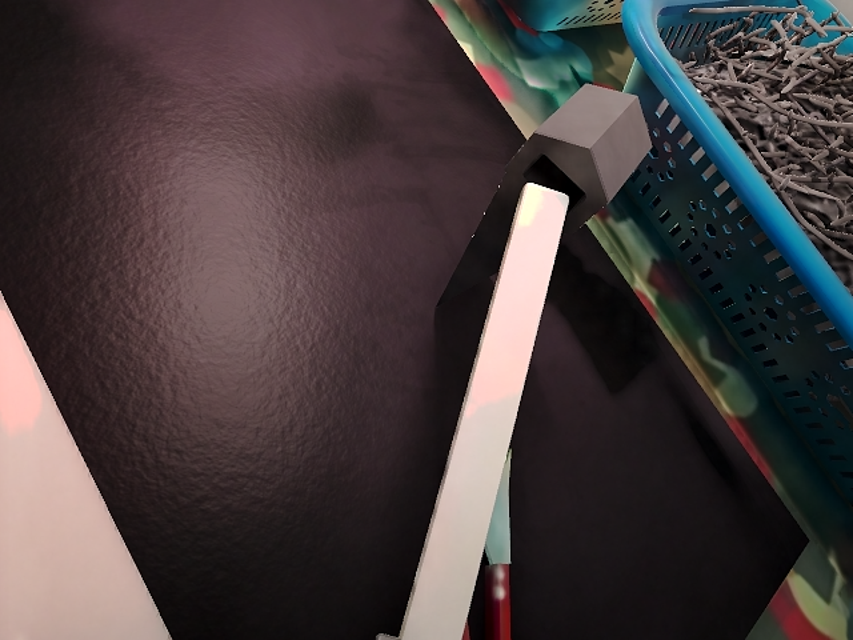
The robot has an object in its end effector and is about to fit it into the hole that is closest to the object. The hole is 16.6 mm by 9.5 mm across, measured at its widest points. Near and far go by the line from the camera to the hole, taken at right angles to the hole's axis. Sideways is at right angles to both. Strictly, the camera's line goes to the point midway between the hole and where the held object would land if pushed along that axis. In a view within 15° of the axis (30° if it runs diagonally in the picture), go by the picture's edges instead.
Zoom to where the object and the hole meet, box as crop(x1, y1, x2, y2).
crop(420, 100, 650, 330)
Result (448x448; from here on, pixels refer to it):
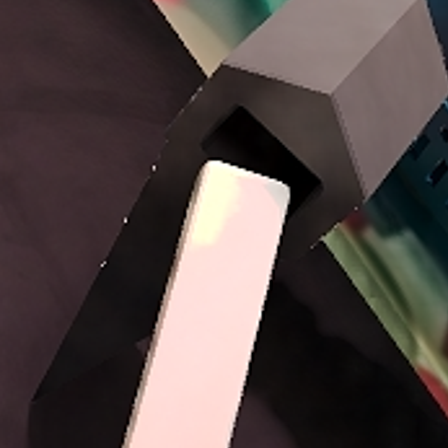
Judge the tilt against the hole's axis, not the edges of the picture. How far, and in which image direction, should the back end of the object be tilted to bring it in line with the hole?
24° to the left
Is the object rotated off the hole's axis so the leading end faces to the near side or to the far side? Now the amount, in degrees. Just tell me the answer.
17° to the near side
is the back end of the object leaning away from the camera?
yes
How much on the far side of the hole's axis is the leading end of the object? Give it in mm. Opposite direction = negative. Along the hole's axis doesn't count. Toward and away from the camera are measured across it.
-0.2
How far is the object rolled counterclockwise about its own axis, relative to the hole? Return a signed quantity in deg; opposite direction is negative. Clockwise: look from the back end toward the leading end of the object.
11
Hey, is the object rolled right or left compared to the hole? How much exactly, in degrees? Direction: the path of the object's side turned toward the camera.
11° left
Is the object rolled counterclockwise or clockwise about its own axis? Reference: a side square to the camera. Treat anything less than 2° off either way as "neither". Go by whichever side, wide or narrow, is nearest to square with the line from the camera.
Clockwise
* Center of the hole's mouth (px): (260, 165)
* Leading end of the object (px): (245, 178)
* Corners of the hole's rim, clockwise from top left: (235, 99), (328, 187), (284, 229), (195, 144)
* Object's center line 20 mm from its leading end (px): (210, 313)
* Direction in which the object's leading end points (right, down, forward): [0.28, -0.91, 0.31]
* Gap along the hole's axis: 4.3 mm
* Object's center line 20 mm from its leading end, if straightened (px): (173, 255)
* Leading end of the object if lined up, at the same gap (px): (246, 180)
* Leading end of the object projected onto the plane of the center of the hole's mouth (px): (259, 162)
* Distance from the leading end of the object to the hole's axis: 0.4 mm
